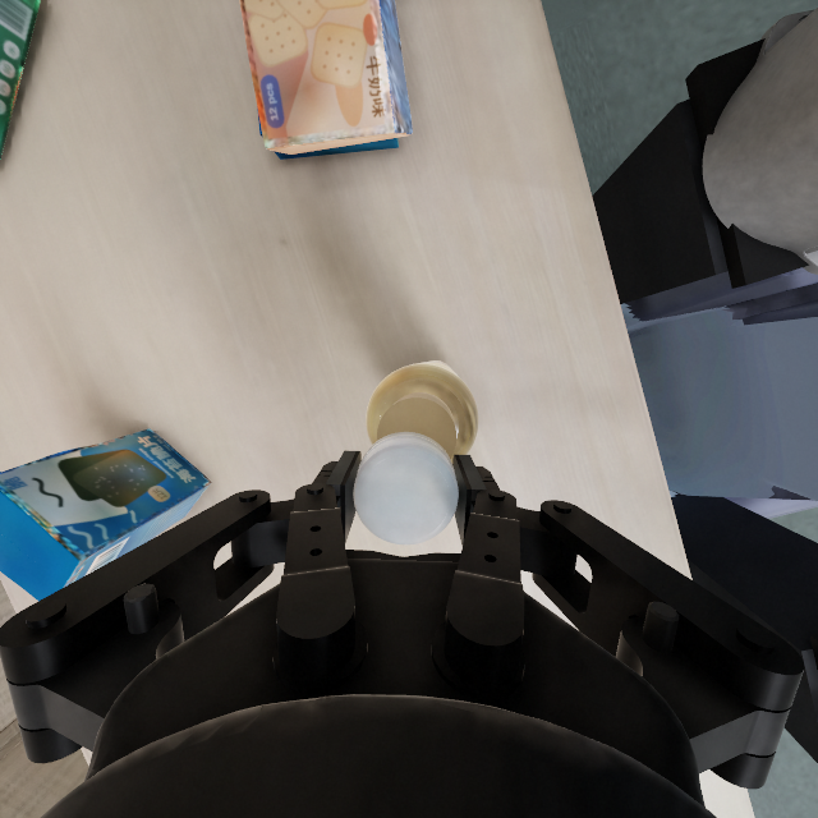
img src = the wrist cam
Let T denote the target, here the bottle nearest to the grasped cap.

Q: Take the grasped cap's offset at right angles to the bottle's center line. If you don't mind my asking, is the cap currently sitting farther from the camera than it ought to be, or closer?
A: farther

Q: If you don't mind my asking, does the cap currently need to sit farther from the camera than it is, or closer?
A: closer

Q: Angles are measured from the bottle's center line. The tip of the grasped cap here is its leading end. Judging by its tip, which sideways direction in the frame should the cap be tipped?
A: Right

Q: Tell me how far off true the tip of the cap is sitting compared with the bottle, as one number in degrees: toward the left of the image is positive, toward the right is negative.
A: 5°

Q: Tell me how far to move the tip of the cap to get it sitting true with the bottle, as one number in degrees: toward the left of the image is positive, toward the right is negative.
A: -5°
